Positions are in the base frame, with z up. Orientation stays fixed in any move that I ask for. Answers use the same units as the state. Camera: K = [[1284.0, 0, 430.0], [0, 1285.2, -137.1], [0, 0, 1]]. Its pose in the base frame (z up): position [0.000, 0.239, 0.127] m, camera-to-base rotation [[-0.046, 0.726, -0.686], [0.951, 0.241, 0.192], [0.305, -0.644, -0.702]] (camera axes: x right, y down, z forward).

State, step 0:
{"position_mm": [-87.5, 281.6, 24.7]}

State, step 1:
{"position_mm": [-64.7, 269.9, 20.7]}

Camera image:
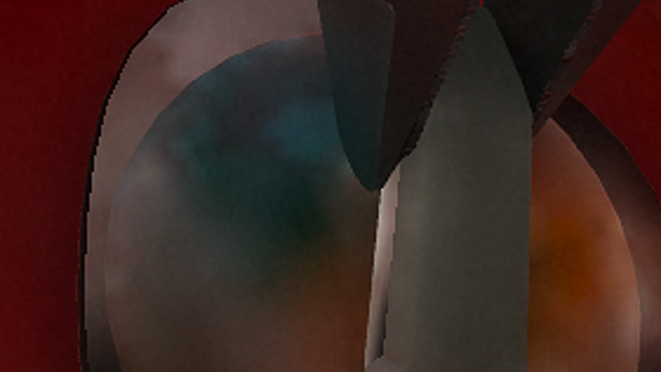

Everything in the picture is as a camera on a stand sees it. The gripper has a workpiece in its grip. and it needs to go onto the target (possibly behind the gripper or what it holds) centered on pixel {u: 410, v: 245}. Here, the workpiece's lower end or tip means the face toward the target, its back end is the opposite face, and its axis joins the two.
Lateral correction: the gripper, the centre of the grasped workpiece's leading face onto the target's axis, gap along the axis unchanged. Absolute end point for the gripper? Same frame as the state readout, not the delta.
[-65.0, 269.9, 20.7]

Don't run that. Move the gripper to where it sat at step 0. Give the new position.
[-87.5, 281.6, 24.7]

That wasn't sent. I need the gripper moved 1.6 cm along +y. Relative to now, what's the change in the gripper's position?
[0.0, 16.0, 0.0]
